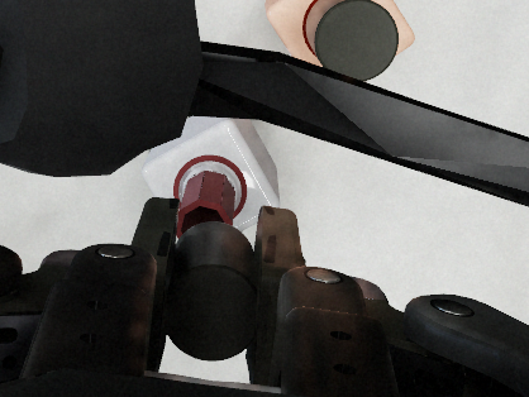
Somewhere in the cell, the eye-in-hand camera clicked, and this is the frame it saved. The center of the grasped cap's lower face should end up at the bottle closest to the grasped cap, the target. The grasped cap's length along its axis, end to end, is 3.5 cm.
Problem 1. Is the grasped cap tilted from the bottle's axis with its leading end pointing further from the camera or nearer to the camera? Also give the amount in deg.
4° further
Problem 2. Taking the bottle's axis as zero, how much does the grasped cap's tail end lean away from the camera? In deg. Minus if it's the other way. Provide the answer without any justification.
-4
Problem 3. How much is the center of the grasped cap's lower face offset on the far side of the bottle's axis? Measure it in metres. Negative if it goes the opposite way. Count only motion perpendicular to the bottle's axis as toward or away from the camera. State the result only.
0.0026
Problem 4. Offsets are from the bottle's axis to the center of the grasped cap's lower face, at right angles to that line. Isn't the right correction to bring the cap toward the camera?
Yes
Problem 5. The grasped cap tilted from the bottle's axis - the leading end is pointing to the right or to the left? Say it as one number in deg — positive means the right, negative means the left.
-1
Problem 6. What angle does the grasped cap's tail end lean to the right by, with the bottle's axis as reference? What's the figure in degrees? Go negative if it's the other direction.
1
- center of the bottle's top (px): (203, 227)
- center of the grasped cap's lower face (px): (213, 262)
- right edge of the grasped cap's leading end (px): (254, 268)
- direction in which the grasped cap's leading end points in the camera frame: [0.03, -0.15, 0.99]
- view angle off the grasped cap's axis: 14°
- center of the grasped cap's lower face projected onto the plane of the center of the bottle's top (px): (216, 241)
